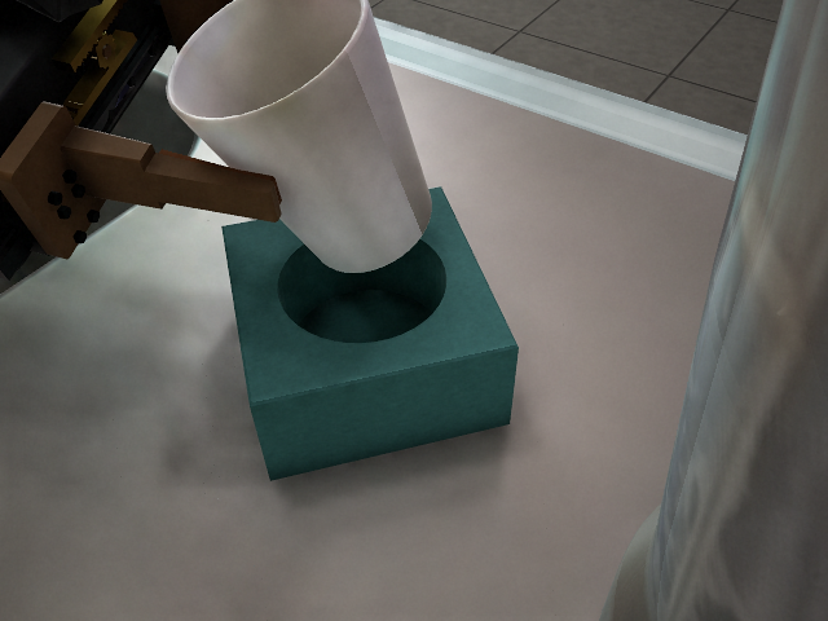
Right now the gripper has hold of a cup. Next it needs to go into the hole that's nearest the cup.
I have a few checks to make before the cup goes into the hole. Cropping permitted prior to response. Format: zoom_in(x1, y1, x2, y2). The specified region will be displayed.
zoom_in(120, 0, 600, 480)
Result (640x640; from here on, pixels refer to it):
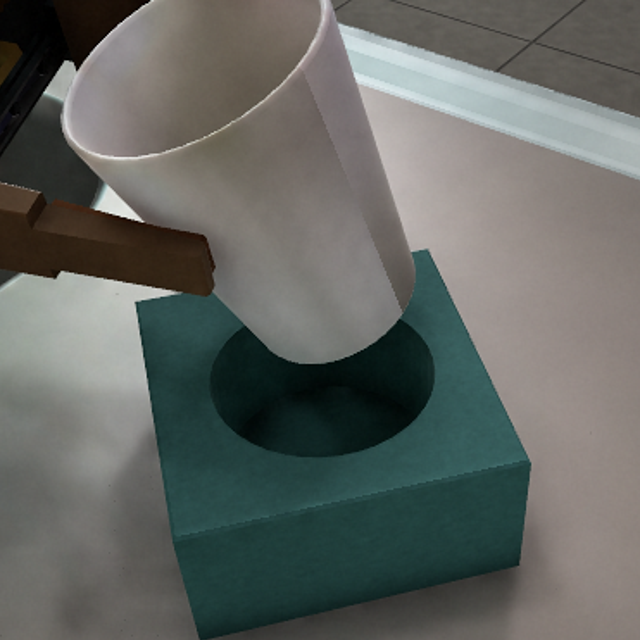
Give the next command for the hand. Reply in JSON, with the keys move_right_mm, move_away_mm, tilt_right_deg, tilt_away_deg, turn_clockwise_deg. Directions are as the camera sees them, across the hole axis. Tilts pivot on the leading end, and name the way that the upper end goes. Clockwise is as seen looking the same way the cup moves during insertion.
{"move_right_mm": -5.0, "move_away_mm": -17.9, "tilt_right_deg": 20, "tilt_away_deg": 5, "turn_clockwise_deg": 0}
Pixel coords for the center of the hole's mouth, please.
(322, 373)
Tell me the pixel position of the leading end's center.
(336, 296)
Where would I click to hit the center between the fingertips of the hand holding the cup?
(259, 159)
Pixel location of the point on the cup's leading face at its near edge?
(344, 360)
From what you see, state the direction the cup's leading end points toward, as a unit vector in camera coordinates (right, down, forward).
[0.35, 0.56, 0.75]
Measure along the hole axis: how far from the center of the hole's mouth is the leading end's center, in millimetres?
9 mm
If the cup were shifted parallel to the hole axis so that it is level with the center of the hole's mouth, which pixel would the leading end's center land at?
(338, 324)
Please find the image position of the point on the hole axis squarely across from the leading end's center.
(320, 345)
